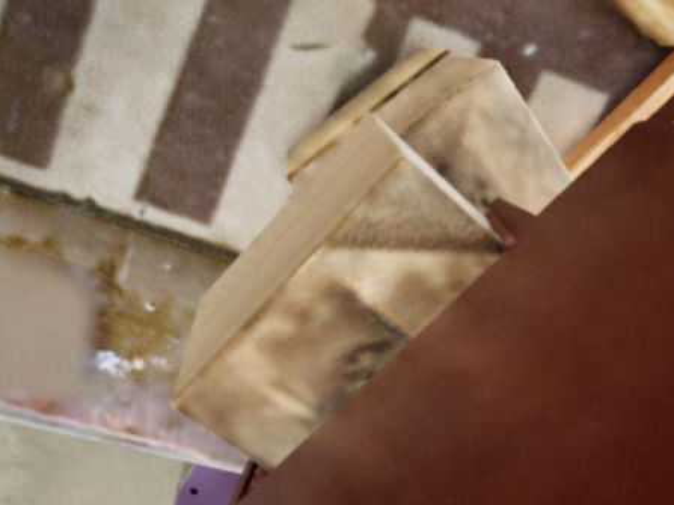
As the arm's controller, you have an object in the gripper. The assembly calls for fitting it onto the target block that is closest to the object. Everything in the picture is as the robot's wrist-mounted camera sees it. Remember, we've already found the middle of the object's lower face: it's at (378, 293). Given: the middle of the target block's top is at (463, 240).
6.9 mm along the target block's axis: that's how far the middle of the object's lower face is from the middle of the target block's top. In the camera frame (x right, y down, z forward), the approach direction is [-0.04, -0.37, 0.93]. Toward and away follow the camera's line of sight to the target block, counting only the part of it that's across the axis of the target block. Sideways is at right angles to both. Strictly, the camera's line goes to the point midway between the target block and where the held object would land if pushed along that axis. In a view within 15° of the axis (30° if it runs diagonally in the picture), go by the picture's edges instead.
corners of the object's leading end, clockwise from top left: (368, 109), (556, 285), (386, 438), (198, 300)
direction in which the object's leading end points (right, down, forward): [-0.04, -0.41, 0.91]
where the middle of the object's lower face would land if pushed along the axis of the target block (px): (376, 285)
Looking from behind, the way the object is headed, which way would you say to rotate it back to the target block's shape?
Clockwise.
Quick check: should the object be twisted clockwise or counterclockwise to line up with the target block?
clockwise
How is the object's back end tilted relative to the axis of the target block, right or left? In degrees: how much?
left, 1°
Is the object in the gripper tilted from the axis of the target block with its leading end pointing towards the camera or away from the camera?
towards
